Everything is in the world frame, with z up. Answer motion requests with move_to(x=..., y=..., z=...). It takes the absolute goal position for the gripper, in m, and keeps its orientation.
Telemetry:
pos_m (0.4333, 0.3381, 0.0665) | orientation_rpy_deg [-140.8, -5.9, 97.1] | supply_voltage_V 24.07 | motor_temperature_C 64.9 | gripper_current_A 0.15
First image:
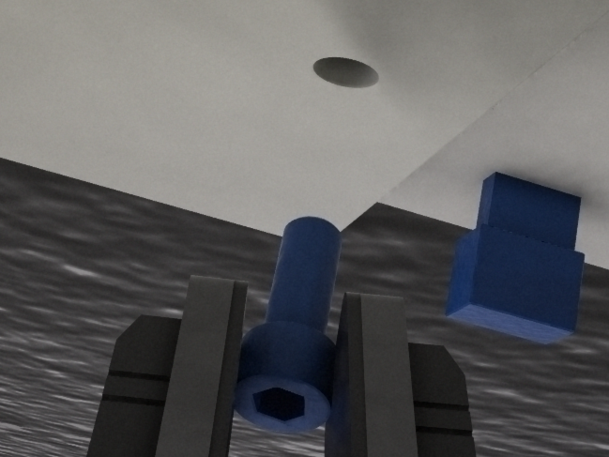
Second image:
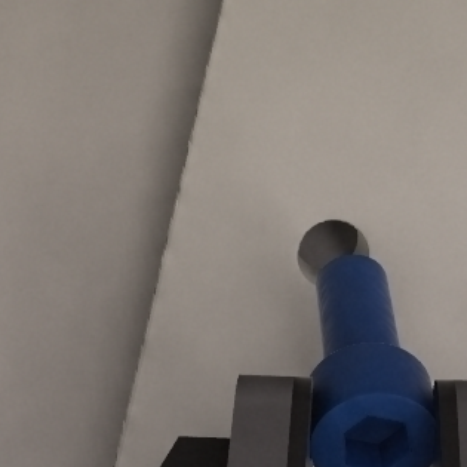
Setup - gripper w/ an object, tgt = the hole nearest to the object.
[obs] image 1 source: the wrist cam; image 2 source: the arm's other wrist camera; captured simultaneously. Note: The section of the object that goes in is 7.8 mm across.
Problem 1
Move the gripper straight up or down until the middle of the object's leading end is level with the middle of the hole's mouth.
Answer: move_to(x=0.4333, y=0.3381, z=0.0437)
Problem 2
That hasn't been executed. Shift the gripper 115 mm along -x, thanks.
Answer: move_to(x=0.3183, y=0.3381, z=0.0665)
